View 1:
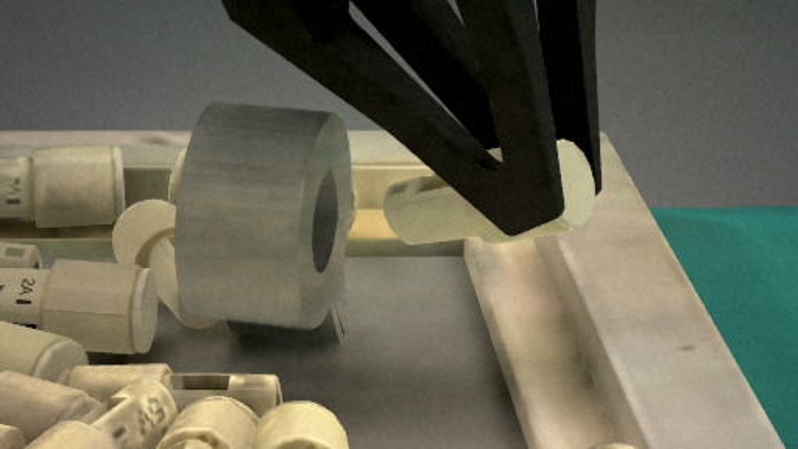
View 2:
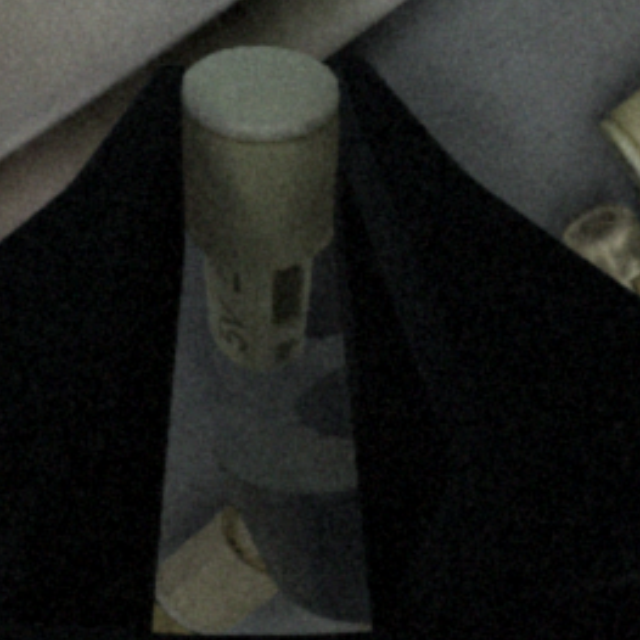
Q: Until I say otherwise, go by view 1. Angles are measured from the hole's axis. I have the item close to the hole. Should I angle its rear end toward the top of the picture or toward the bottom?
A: Bottom
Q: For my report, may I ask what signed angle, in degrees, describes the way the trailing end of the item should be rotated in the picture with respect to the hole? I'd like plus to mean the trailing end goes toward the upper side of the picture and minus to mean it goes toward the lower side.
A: -13.1°
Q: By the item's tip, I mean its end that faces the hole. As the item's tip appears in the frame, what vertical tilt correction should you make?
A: Tip tilted up
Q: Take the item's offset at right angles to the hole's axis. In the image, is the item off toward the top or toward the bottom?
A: Top
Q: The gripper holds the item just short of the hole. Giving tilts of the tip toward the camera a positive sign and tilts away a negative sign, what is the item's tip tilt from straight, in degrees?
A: -24.7°
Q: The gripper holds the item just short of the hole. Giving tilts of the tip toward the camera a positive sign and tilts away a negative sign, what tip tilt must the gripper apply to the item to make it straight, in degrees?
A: +24.7°
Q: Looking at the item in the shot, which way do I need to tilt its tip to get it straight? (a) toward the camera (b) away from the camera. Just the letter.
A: a
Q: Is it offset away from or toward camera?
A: Away
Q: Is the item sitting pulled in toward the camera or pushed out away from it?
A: Pushed out away from the camera, 12 mm.
